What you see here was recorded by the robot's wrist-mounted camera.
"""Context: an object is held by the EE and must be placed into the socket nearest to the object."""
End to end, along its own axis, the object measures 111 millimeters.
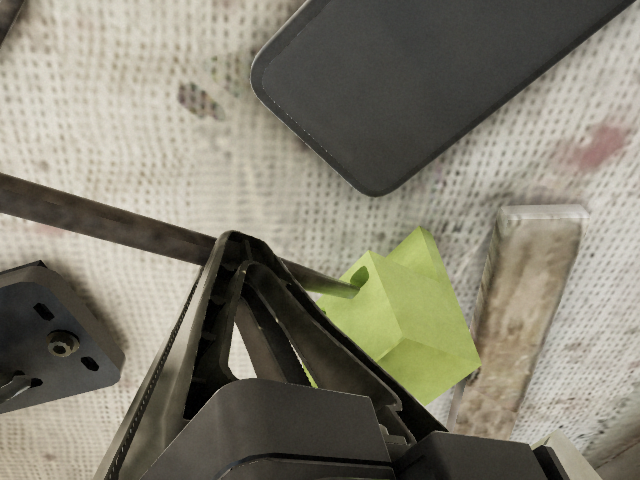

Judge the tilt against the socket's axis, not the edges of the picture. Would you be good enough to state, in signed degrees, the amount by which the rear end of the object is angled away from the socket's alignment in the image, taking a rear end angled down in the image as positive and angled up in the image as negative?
+4.3°

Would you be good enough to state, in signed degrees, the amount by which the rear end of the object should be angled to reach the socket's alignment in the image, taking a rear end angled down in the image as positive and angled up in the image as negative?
-4.3°

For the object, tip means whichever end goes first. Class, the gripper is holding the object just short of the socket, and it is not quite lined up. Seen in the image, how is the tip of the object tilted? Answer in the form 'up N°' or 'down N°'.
up 4.3°

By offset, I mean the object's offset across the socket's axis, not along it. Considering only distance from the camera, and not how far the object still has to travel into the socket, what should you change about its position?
Move it farther from the camera

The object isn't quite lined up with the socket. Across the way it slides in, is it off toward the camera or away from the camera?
toward

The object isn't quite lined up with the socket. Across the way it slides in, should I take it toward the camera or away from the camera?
away

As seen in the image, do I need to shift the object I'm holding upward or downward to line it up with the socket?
upward

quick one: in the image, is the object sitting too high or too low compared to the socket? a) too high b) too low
b
